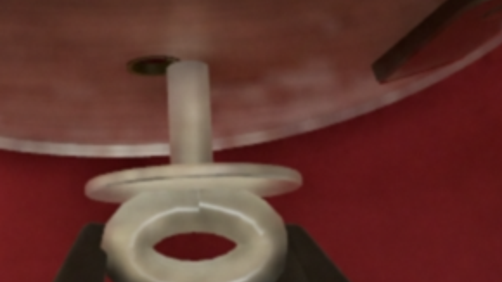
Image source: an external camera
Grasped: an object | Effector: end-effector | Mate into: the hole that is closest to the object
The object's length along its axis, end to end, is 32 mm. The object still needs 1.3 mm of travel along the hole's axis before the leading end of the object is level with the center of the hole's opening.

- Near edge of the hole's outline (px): (153, 60)
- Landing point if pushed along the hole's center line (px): (186, 58)
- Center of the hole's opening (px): (154, 68)
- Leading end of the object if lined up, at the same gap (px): (154, 77)
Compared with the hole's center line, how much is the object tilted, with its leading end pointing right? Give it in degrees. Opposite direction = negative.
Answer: 1
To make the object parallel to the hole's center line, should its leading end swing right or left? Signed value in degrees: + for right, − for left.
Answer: -1
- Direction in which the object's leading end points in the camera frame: [-0.04, -0.98, 0.19]
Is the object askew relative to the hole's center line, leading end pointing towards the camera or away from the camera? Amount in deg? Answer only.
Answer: Away, 1 degree
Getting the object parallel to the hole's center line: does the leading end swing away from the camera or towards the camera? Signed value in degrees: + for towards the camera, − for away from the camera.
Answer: 1
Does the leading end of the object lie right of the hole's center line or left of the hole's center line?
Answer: Right
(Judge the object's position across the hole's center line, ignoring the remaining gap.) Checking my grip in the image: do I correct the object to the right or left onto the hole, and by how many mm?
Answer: Left, 4.5 mm
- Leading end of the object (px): (187, 67)
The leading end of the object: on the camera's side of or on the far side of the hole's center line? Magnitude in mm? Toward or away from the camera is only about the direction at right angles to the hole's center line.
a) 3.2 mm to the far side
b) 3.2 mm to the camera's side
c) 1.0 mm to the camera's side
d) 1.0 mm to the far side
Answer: b
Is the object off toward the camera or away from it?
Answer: toward
